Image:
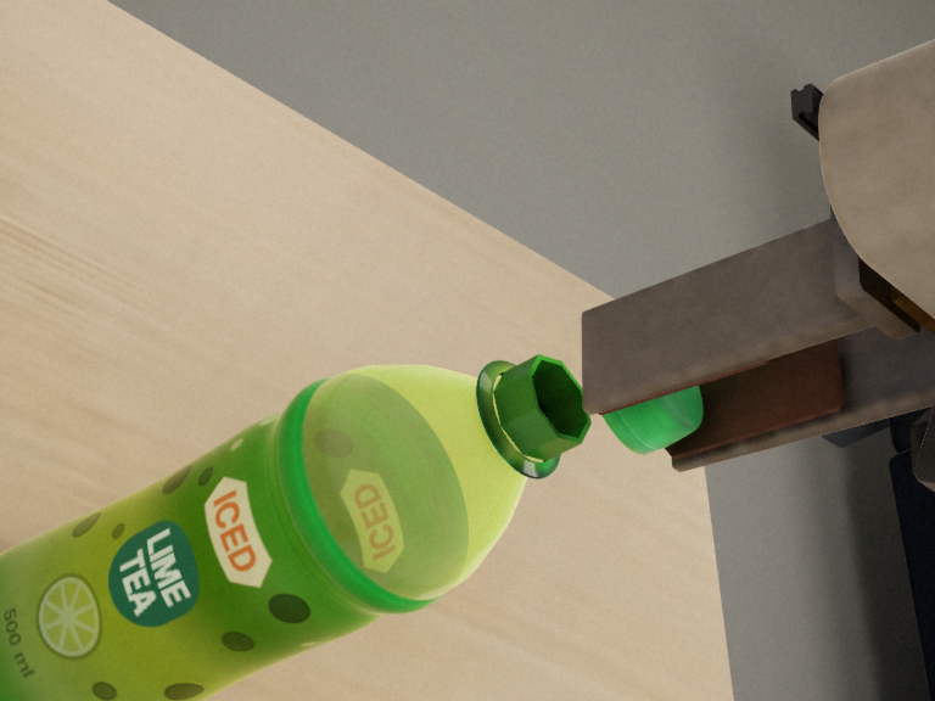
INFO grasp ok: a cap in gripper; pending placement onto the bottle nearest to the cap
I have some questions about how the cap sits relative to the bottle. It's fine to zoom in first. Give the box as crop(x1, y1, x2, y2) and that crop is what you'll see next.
crop(430, 290, 720, 580)
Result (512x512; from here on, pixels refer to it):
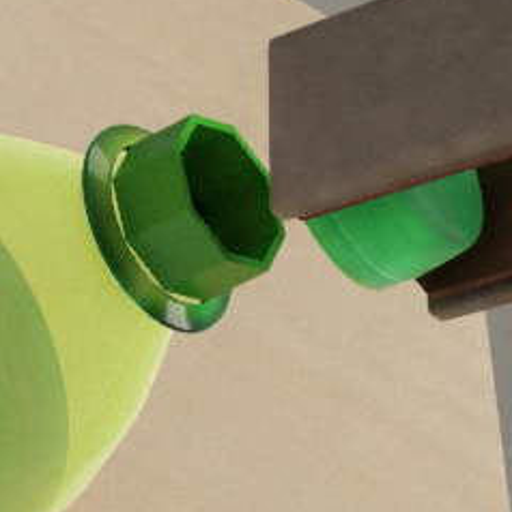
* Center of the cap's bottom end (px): (337, 196)
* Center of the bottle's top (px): (230, 192)
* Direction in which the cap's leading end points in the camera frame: [-0.80, 0.43, 0.42]
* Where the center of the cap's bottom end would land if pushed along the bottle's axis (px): (238, 245)
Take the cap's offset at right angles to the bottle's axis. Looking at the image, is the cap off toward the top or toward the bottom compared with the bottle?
It's off toward the bottom of the image.
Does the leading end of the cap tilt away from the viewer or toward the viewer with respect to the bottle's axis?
Toward
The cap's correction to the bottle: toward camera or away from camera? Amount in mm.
Away from camera, 4.6 mm.
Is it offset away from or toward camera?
Toward
